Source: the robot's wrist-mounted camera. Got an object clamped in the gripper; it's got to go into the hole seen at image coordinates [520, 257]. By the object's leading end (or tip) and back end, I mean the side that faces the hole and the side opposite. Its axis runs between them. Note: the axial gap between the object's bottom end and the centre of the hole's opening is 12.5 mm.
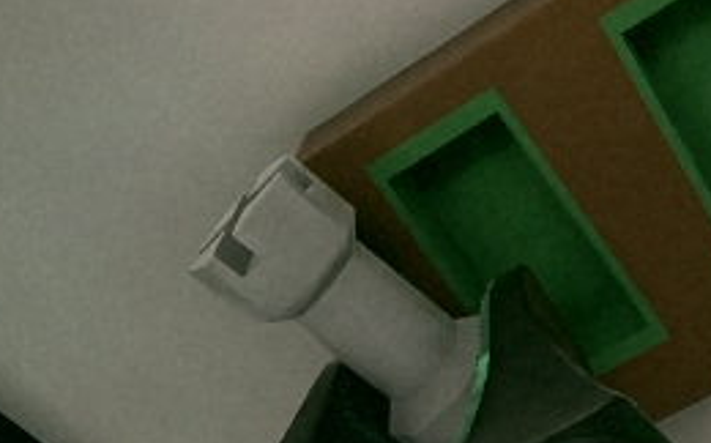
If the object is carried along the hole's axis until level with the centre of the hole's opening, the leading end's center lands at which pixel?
(377, 240)
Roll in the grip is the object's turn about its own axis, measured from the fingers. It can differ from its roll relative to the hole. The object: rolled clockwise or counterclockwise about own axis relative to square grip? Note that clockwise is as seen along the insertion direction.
Counterclockwise
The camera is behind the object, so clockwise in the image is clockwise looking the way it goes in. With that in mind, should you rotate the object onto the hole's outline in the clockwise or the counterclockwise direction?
Rotate it in the clockwise direction.
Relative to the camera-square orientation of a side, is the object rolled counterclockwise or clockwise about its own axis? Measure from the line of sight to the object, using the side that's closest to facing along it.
Clockwise
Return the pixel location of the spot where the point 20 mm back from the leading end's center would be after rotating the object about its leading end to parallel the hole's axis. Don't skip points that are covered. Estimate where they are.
(353, 342)
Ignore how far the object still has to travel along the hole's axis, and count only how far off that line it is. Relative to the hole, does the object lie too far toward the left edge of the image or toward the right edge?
It lies too far toward the left edge.
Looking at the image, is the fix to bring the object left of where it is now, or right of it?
The fix is to bring it right.
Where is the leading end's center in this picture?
(369, 275)
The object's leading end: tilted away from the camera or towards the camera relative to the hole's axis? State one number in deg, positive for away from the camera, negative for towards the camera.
-0.5
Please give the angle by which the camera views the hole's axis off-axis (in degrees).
26.6°
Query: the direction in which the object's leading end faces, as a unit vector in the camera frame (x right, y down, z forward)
[0.01, -0.51, 0.86]
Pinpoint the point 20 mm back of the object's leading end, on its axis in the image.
(354, 343)
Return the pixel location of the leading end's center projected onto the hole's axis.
(520, 294)
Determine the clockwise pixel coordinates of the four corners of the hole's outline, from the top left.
(380, 184), (502, 107), (650, 326), (535, 388)
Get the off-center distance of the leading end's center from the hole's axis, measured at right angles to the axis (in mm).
23.5 mm
